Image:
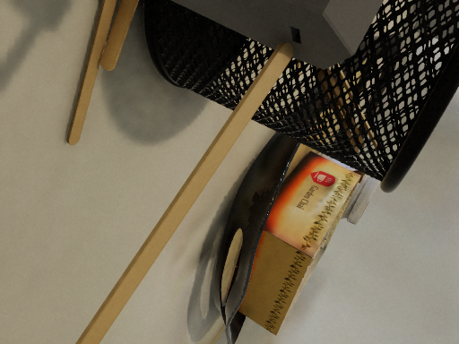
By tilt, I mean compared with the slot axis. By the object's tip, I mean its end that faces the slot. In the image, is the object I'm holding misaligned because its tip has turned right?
Yes

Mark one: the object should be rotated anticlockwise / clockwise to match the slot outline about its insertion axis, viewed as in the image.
clockwise

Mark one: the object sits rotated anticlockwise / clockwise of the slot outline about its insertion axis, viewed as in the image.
anticlockwise

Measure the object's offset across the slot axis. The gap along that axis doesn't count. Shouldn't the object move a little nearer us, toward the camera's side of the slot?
Yes
